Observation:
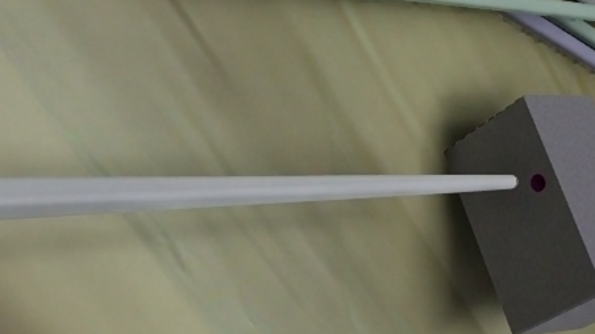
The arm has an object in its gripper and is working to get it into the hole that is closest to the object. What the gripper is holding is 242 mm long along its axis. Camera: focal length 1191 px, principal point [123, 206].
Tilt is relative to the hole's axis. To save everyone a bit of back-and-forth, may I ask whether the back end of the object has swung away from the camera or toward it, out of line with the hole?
Toward
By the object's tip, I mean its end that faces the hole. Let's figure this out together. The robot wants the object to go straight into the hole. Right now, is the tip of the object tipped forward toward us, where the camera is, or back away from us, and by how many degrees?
Back away from us, 11 degrees.
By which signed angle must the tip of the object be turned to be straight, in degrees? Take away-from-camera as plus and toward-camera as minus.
-11°
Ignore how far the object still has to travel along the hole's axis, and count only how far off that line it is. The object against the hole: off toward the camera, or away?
toward the camera
